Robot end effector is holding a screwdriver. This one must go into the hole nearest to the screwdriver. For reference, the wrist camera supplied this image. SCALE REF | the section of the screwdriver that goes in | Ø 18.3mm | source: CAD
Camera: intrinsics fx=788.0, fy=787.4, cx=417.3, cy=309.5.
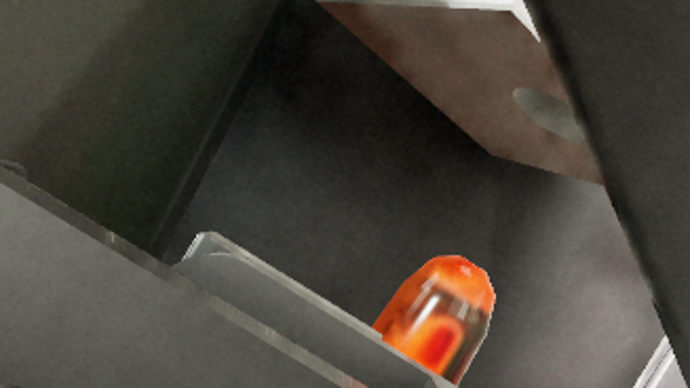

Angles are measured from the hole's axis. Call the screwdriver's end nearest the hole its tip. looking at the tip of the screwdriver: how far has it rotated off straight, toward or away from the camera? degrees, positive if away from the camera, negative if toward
-6°
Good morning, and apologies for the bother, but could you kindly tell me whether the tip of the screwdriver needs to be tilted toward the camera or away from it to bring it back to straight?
Away
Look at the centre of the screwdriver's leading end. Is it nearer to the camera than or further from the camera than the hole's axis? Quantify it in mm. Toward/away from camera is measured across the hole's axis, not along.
9.8 mm nearer
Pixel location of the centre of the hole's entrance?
(558, 118)
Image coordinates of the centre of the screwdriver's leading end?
(472, 263)
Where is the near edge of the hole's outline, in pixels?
(567, 103)
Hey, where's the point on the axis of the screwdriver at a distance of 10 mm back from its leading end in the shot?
(443, 310)
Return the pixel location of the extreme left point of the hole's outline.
(512, 91)
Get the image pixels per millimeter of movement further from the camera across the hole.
1.6
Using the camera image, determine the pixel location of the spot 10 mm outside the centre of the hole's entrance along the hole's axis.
(531, 163)
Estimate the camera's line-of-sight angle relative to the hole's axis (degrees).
73
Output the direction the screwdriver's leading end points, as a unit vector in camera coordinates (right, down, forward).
[0.53, -0.84, -0.09]
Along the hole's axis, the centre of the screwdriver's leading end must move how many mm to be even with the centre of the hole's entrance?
33.4 mm
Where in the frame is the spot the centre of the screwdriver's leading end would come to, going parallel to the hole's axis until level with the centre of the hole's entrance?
(567, 104)
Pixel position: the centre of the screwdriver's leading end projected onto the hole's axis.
(469, 267)
